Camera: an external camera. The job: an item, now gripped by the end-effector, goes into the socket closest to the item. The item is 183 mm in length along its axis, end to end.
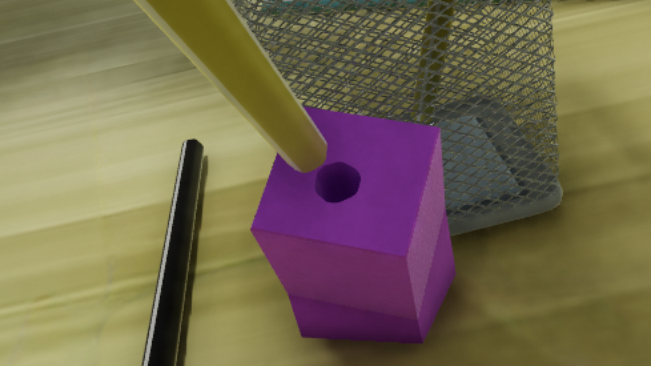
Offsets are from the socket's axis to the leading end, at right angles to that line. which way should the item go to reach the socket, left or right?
right
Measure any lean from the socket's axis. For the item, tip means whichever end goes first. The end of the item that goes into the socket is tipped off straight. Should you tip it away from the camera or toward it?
toward
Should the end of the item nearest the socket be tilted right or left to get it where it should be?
left
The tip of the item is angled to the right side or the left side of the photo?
It is angled to the right side.
